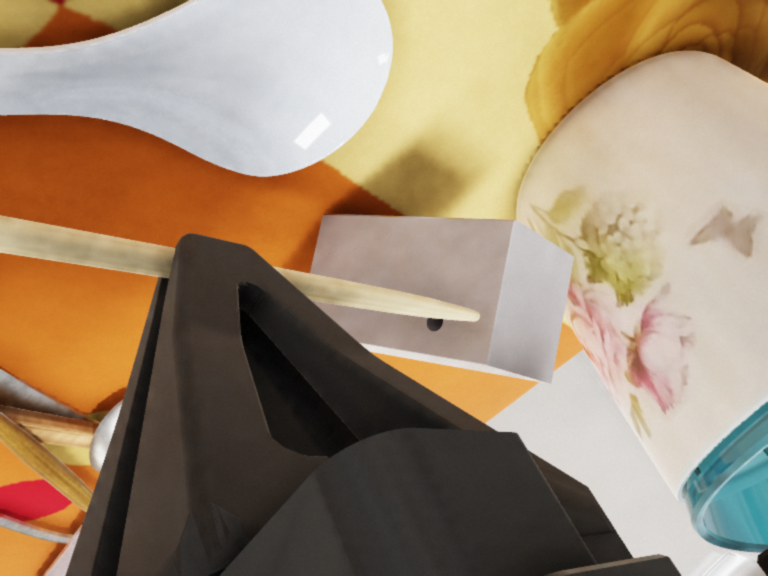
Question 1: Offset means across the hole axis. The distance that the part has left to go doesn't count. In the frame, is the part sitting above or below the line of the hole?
Above
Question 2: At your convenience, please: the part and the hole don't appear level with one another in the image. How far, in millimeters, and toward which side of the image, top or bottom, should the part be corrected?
Toward the bottom, 5.1 mm
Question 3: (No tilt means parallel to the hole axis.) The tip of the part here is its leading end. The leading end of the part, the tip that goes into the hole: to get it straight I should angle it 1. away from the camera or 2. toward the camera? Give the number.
1
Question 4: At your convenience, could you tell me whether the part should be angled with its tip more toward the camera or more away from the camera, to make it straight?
Away
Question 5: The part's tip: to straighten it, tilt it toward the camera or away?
Away, by 7°.
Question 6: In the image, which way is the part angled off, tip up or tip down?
Tip up
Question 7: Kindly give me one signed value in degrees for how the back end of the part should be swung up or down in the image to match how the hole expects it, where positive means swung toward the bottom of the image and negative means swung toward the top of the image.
-7°
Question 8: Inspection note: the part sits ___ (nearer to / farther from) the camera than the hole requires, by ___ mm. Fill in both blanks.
Nearer to, 13.7 mm
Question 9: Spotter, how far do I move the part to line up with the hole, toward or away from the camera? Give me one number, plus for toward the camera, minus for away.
-13.7 mm
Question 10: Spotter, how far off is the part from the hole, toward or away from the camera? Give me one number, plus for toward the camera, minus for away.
+13.7 mm
